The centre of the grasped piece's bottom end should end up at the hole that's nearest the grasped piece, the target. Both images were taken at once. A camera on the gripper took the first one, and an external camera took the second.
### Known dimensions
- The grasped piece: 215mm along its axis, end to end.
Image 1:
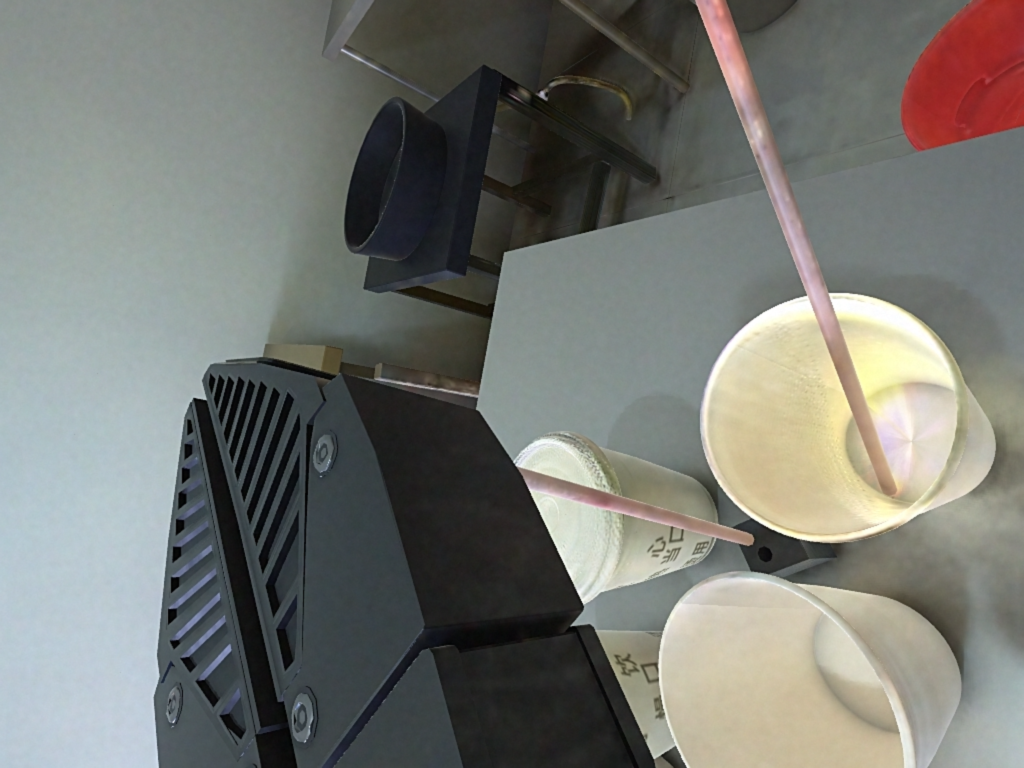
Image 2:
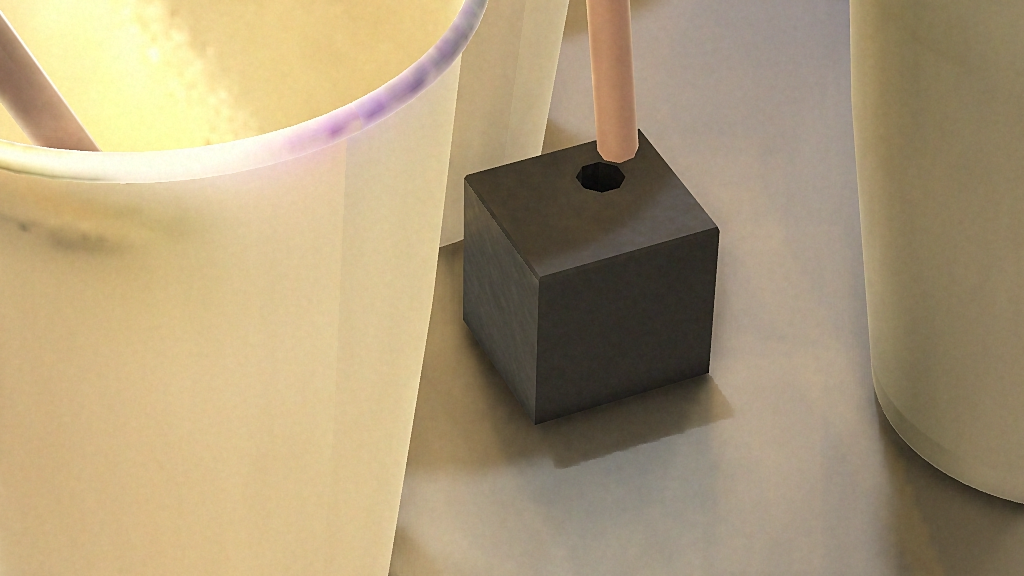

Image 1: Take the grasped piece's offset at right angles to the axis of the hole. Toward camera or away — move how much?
1.2 mm toward the camera.
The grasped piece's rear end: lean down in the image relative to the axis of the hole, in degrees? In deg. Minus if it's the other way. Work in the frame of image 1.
-7
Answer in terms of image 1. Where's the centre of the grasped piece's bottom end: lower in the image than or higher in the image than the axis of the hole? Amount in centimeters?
0.67 cm higher
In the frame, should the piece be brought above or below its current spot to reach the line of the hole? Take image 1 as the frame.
Below
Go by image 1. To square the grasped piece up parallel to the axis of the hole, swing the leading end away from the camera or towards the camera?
towards
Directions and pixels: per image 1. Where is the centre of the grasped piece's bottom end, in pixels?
(748, 539)
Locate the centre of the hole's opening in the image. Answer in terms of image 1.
(765, 554)
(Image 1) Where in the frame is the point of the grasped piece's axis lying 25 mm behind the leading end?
(721, 532)
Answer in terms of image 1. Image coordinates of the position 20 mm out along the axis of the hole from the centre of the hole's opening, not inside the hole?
(741, 555)
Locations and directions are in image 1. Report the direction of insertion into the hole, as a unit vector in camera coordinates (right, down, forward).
[0.80, 0.16, 0.57]
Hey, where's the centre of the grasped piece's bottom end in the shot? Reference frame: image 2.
(618, 149)
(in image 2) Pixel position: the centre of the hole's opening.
(600, 177)
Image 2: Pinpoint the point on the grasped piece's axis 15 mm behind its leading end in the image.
(612, 72)
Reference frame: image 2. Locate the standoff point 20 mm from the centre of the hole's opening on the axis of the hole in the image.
(605, 63)
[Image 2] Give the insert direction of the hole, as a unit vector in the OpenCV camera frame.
[-0.02, 0.76, 0.64]
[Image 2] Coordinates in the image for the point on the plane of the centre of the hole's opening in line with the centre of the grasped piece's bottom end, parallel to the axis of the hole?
(615, 205)
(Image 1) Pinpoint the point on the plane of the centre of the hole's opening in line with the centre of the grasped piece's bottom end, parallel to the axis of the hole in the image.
(760, 539)
